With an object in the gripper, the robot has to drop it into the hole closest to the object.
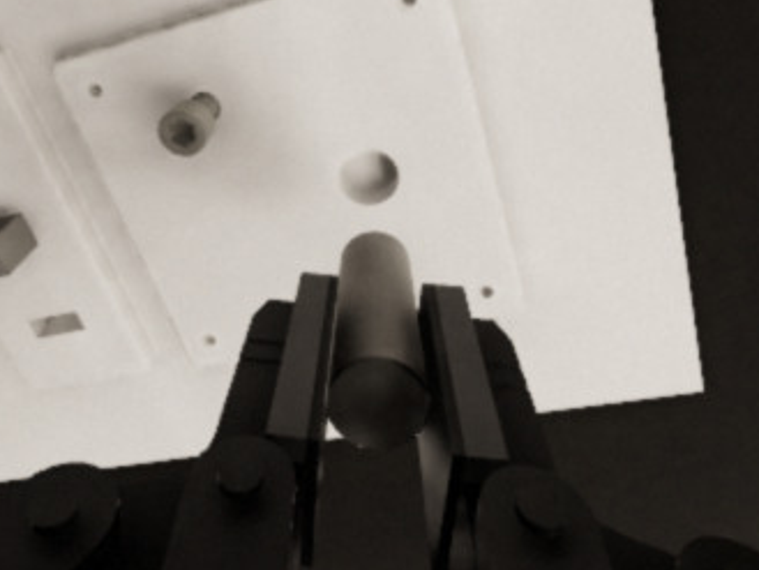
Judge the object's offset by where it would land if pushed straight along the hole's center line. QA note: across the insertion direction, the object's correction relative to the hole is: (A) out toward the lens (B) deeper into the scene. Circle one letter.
A
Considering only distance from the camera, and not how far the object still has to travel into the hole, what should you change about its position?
Move it closer to the camera
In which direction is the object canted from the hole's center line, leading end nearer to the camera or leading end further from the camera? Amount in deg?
10.4° further
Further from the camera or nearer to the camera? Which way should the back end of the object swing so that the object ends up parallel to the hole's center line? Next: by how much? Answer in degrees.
10.4° further
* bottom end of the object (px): (375, 263)
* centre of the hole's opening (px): (367, 177)
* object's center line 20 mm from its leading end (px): (375, 307)
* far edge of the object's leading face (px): (373, 294)
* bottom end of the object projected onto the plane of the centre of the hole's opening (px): (378, 192)
